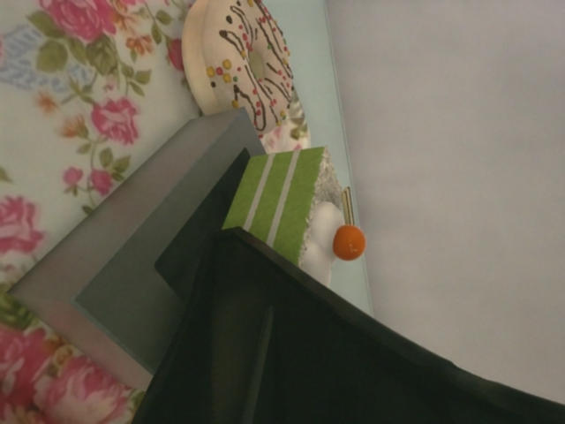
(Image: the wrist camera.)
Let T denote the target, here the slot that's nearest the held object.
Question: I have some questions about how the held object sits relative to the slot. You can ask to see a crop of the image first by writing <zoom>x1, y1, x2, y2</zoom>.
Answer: <zoom>80, 94, 410, 424</zoom>
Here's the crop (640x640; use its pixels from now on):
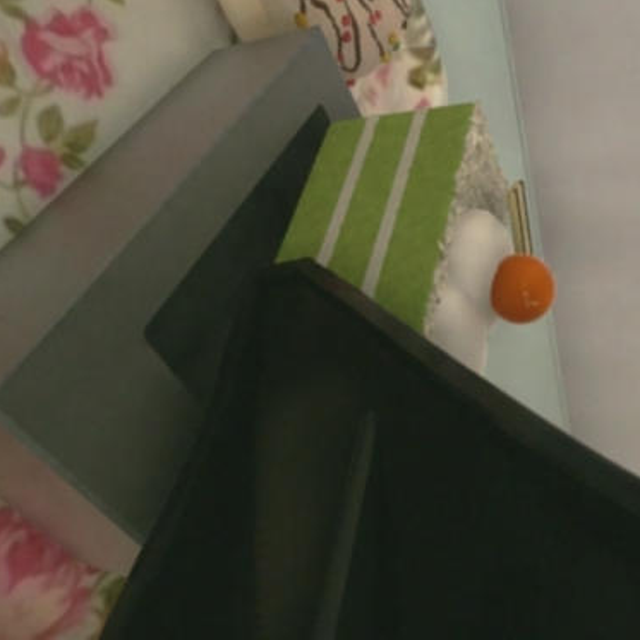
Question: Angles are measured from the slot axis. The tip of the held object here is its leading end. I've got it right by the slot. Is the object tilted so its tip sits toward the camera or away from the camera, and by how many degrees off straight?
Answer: Tip toward the camera, 6.0°
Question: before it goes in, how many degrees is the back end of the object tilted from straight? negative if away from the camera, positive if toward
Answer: -6.0°
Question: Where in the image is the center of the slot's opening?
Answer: (283, 259)
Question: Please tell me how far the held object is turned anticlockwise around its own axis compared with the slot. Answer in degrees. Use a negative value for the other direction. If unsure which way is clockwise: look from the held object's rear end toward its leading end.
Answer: 10.3
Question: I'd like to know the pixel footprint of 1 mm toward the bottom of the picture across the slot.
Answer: 5.1
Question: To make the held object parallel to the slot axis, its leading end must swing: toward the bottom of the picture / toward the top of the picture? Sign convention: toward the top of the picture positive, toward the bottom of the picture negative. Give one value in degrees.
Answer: 0.0
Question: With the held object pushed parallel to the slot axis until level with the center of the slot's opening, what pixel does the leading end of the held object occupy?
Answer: (290, 284)
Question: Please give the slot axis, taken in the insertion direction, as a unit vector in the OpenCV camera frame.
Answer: [-0.86, 0.05, 0.51]
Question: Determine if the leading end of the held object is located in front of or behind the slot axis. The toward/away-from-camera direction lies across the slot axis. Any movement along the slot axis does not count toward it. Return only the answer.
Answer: Behind
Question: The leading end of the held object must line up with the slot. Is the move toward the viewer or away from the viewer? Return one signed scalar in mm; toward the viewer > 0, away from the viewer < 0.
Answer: 2.1
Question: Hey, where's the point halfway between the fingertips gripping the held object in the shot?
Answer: (369, 320)
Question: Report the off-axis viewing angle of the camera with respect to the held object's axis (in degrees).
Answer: 59.0
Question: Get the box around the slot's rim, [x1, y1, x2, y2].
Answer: [139, 101, 375, 450]
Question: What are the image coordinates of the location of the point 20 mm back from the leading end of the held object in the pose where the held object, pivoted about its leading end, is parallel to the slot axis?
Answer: (404, 283)
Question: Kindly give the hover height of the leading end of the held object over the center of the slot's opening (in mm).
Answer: 6.0
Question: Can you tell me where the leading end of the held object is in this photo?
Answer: (314, 283)
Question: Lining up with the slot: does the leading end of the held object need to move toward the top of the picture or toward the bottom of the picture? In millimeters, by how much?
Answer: 4.9 mm up
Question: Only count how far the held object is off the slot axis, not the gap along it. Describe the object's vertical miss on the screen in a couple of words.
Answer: Too far down
